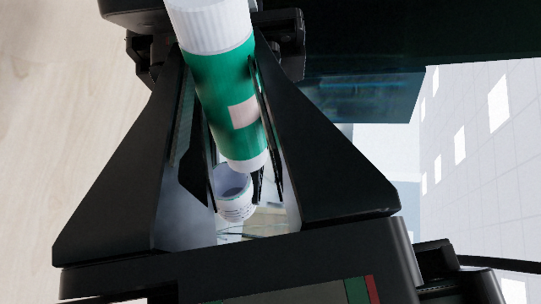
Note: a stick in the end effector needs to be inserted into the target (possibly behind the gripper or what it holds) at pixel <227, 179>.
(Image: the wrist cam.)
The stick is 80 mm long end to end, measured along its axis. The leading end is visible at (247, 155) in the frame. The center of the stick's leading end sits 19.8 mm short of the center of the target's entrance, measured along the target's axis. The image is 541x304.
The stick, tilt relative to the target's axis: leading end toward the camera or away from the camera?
toward
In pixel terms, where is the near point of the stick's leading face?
(252, 172)
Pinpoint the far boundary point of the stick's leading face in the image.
(242, 140)
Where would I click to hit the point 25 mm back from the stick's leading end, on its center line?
(237, 120)
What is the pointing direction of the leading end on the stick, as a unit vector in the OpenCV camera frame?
[0.10, 0.61, 0.79]
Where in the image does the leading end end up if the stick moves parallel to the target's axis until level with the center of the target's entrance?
(252, 177)
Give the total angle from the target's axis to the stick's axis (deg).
2
